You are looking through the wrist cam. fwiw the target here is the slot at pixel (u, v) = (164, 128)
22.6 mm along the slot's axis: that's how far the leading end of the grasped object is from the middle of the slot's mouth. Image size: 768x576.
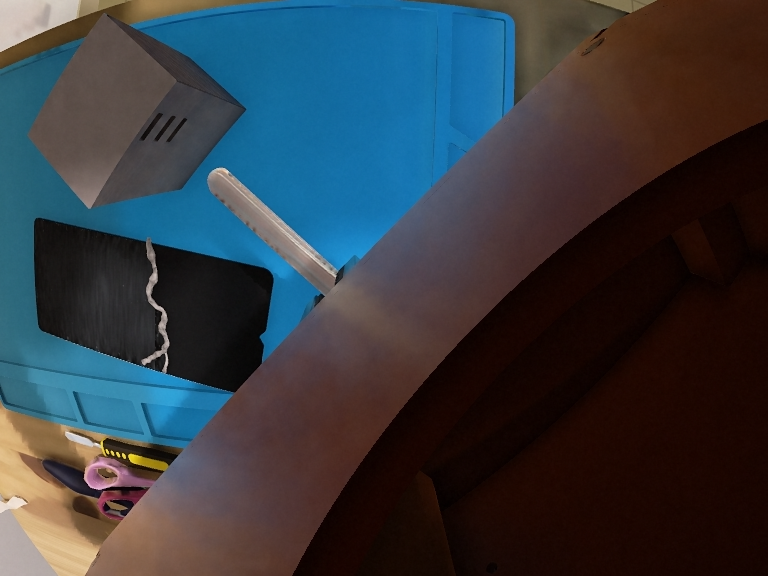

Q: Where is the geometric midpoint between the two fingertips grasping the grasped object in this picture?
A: (353, 302)

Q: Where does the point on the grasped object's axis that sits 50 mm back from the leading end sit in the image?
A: (311, 264)

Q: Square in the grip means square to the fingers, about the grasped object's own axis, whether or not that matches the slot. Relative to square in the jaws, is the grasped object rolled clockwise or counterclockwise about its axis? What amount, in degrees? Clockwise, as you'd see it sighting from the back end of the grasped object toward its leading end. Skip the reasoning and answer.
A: counterclockwise, 3°

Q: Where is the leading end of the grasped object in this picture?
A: (211, 172)

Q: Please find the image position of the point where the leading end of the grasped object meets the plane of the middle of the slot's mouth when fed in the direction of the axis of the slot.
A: (171, 133)

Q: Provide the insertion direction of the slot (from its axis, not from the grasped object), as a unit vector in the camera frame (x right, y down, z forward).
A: [-0.71, -0.67, -0.24]

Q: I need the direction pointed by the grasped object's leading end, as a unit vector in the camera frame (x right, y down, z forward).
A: [-0.71, -0.66, -0.24]

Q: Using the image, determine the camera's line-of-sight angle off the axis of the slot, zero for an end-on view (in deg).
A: 65°

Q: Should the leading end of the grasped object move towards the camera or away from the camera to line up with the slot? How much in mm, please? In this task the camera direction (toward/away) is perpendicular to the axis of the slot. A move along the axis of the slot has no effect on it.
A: towards, 7.6 mm

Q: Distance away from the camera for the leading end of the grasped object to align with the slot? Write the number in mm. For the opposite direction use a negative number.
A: -7.6

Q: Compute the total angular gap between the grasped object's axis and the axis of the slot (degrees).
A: 1°
